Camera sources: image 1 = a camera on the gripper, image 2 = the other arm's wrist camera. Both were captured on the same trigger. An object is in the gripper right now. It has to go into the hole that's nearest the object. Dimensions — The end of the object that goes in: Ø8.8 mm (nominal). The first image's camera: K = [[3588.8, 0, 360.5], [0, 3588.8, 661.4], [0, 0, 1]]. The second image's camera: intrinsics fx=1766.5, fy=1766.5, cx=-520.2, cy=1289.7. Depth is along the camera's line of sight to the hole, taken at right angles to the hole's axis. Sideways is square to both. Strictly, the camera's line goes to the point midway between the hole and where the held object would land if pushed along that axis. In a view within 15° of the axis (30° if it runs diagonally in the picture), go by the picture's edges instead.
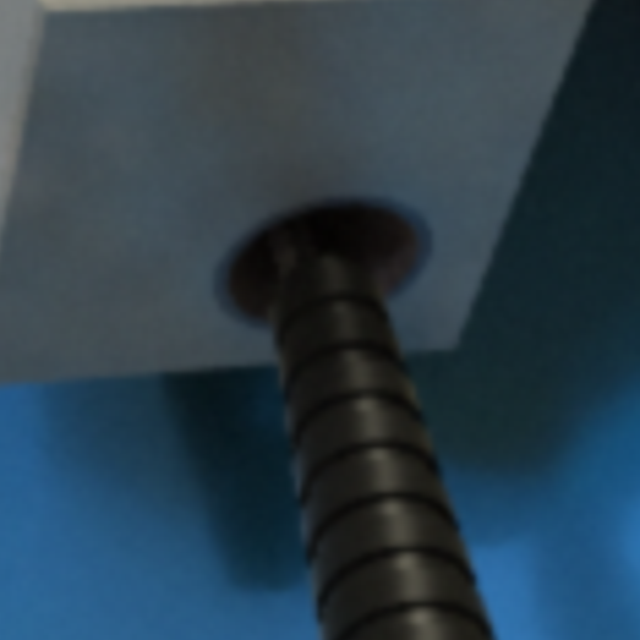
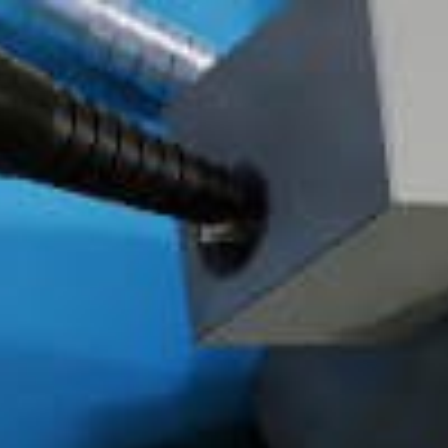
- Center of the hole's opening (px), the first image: (323, 265)
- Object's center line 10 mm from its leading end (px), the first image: (351, 412)
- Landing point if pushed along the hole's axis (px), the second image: (244, 201)

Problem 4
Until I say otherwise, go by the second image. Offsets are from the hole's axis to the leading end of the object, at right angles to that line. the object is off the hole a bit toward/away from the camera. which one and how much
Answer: toward, 1.3 mm

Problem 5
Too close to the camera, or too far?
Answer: Too close.
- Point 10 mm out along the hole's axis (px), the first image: (365, 408)

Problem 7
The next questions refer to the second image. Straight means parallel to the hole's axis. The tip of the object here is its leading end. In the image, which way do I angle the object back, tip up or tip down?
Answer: Tip up

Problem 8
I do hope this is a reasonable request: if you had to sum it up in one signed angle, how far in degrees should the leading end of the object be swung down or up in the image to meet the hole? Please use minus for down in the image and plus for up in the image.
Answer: +11°

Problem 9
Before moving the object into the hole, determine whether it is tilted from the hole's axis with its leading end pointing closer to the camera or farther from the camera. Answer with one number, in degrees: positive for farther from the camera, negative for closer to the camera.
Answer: 7
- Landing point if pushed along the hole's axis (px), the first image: (309, 243)
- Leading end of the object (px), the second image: (225, 201)
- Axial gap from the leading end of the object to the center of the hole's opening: 3.1 mm
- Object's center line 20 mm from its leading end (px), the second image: (115, 161)
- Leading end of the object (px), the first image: (322, 287)
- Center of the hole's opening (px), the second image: (233, 222)
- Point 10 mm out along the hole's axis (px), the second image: (169, 221)

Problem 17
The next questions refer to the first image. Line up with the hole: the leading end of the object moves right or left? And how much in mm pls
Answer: 0.4 mm right
